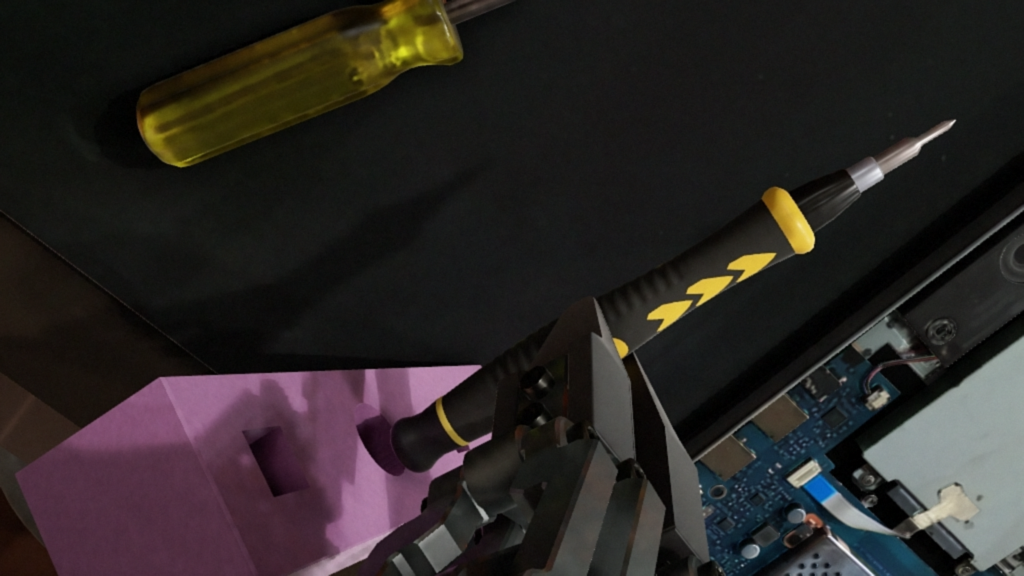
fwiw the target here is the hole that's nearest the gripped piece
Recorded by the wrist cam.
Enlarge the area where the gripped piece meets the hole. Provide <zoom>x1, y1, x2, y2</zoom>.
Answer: <zoom>270, 320, 510, 560</zoom>
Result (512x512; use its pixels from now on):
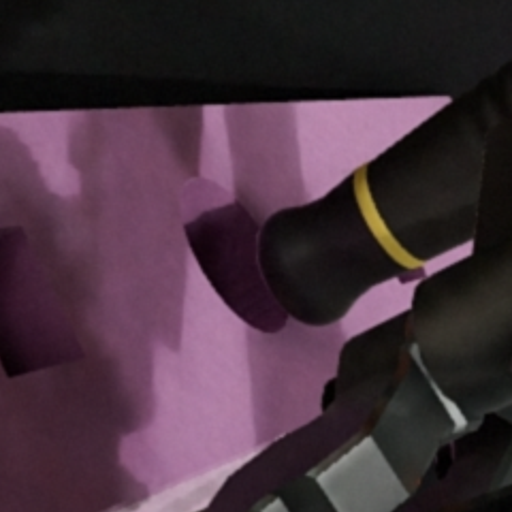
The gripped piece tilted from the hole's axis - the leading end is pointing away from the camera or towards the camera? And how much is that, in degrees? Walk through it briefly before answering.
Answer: Leading end at [282, 280]
20 mm back along its center line: [439, 187]
If it were straight, that would be at [439, 185]
The difference has a component of 0.9 px towards the camera
At about 3.01 px/mm, that's 0.9 / 3.01 = 0.3 mm
Its rear end leans asin(0.3 / 20) = 1° that way, so its leading end points away from the camera
=> away, 1°
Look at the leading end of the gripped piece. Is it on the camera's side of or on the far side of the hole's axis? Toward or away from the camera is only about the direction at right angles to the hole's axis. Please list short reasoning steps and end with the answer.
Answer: Leading end at [282, 280], hole at [235, 254]
Gap along the axis ≈ 1.1 mm
Pushed straight in, it lands at [273, 286]
Its miss has a component of 16.9 px away from the camera
Scale that way ≈ 3.87 px/mm
Offset = 16.9 / 3.87 = 4.4 mm
=> far side
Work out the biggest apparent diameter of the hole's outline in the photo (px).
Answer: 176 px
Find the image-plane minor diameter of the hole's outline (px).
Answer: 71 px
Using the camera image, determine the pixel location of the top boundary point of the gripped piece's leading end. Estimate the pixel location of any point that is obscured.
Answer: [253, 230]
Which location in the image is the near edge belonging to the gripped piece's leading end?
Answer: [262, 294]
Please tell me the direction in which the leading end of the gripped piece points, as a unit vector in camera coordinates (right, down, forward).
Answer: [-0.82, 0.52, 0.23]
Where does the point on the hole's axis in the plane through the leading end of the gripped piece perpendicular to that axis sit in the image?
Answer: [244, 248]
